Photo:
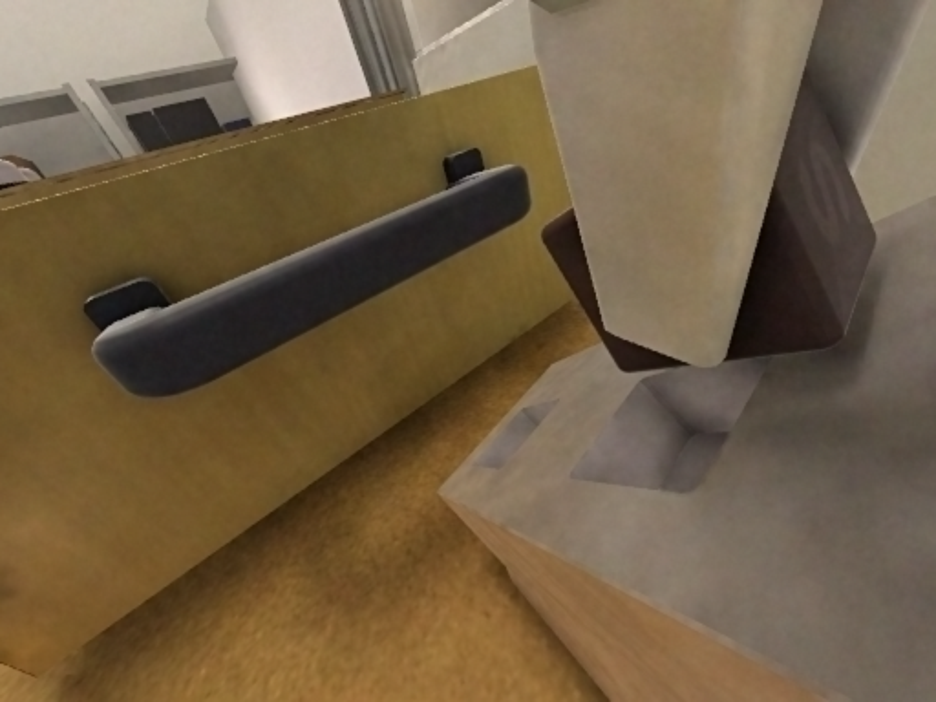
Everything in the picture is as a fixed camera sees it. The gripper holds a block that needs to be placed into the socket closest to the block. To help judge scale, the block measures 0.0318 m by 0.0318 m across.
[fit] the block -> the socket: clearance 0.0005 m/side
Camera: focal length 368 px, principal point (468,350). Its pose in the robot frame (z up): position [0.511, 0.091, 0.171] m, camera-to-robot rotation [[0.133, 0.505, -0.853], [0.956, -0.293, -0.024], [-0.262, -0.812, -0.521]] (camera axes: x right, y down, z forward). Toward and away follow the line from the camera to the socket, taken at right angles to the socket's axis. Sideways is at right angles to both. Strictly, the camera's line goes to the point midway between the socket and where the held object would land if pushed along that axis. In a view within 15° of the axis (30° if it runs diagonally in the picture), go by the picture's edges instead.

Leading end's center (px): (738,316)
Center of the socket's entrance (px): (659,418)
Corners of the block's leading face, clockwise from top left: (684,298), (881,242), (846,353), (619,378)
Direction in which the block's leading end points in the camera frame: [0.55, 0.82, 0.16]
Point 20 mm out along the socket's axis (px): (589,343)
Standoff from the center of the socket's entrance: 6.9 mm
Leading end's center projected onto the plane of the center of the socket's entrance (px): (765,345)
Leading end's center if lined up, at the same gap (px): (635,392)
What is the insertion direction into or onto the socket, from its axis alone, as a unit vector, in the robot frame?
[0.45, 0.44, -0.78]
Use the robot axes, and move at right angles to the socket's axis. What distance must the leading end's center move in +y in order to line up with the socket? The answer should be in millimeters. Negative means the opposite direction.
-18.6
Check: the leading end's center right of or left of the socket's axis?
Right
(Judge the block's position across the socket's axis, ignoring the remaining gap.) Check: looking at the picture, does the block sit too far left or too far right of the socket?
Too far right
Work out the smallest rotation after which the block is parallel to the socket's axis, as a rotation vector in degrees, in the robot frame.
[10, -8, 1]
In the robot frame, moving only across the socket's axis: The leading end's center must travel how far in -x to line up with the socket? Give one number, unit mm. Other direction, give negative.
0.6
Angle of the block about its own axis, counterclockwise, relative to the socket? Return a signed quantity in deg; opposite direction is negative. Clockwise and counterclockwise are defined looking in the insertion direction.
7
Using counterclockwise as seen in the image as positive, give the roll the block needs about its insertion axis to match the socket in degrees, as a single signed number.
-7
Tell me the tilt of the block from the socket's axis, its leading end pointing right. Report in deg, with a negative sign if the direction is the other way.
-12
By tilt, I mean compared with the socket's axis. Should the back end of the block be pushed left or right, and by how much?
Left, 12°
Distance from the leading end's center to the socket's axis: 21.6 mm
